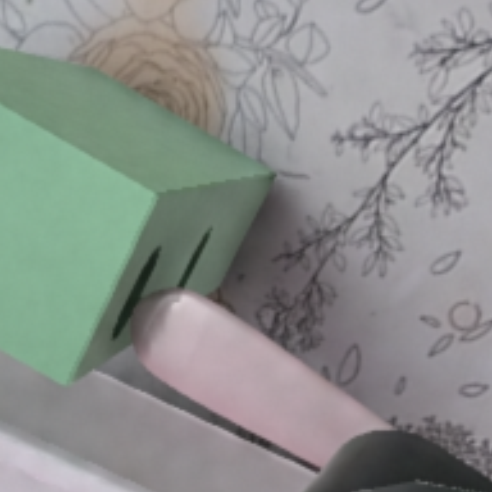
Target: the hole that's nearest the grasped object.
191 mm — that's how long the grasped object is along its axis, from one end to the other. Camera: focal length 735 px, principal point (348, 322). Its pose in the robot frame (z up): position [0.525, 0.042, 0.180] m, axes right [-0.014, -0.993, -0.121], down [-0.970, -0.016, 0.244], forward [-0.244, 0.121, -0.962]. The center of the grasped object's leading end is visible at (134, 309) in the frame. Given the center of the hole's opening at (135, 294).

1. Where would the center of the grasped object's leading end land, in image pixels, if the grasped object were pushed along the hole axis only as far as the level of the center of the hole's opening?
(128, 306)
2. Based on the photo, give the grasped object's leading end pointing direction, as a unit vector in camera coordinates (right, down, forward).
[-0.86, -0.51, 0.04]
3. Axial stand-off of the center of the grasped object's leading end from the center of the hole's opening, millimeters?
1.1 mm
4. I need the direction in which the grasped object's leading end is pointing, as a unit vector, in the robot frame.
[0.50, 0.87, -0.06]
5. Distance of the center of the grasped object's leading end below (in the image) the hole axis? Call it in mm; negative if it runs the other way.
2.3
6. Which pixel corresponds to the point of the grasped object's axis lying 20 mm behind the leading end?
(240, 372)
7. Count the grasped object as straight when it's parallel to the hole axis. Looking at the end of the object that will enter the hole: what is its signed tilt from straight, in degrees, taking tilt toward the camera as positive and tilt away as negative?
-3.1°
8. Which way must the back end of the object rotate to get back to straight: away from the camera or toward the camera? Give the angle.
Away from the camera, 3.1°
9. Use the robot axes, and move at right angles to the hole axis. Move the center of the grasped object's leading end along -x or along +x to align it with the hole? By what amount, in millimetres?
1.8 mm +x
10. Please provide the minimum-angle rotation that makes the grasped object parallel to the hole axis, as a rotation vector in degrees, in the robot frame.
[3, -2, 0]
